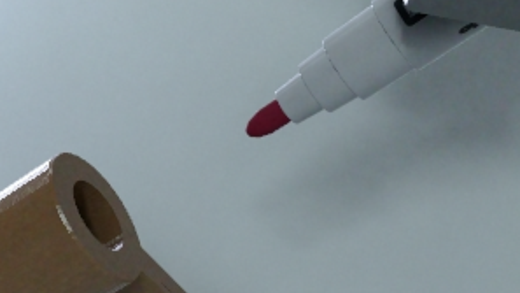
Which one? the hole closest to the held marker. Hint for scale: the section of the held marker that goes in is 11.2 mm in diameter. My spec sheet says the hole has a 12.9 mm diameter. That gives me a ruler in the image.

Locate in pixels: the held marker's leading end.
(247, 133)
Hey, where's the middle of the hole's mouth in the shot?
(98, 215)
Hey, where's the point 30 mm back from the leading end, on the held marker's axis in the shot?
(413, 23)
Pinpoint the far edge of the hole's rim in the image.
(111, 207)
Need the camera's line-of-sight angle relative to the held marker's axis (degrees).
74°
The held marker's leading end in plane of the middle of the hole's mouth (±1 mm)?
No
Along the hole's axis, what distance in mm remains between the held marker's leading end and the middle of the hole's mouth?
28 mm
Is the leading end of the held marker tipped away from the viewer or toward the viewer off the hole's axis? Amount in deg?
Away, 1°
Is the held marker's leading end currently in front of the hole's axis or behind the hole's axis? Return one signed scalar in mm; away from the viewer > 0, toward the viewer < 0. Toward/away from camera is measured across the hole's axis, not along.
1
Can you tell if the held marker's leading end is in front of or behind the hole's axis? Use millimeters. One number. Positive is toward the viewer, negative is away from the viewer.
-1
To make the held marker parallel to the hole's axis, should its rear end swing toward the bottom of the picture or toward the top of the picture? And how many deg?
Down, 1°
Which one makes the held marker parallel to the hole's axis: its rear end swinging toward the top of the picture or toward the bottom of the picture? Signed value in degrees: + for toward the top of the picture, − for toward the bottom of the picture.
-1
